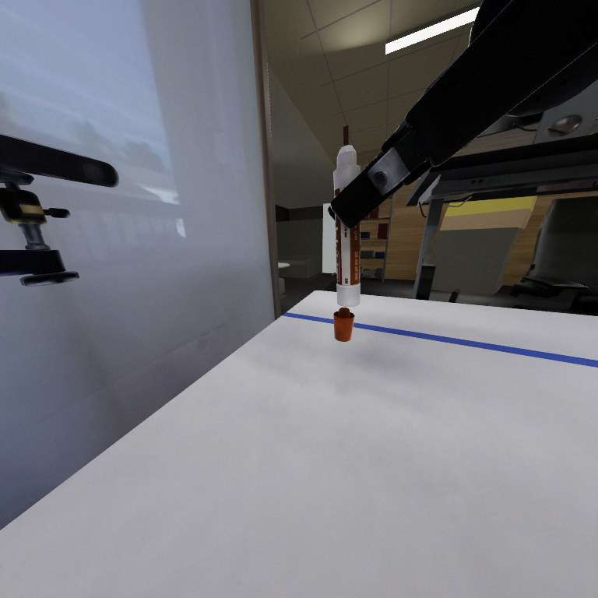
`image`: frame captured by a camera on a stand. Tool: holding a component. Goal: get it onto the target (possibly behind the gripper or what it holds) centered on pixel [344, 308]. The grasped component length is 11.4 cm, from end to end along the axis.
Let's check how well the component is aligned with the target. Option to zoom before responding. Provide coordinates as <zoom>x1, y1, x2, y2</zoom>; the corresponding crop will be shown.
<zoom>300, 250, 400, 350</zoom>
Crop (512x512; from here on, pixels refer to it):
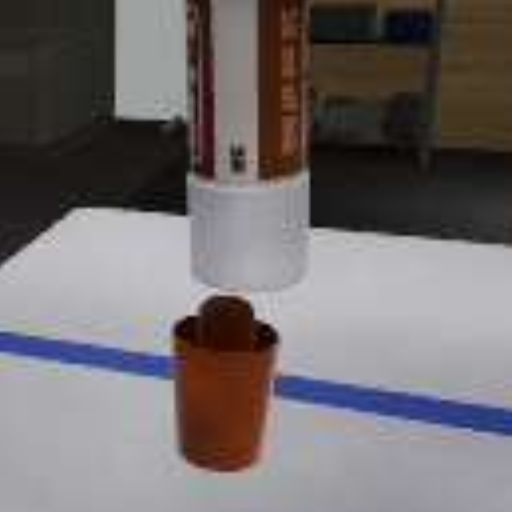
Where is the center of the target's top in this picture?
(227, 301)
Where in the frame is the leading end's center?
(248, 273)
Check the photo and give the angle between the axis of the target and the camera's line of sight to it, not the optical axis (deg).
69.4 degrees
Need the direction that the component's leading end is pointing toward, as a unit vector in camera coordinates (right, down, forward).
[0.10, 0.95, 0.31]
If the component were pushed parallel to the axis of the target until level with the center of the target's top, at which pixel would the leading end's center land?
(245, 319)
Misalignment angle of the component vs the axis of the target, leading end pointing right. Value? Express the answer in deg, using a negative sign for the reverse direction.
4.3
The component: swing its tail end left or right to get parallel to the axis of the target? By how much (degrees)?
Right, 4.3 degrees
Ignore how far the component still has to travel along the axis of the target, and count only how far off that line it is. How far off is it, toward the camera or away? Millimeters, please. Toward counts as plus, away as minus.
+7.3 mm
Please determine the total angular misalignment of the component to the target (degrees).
4.4 degrees
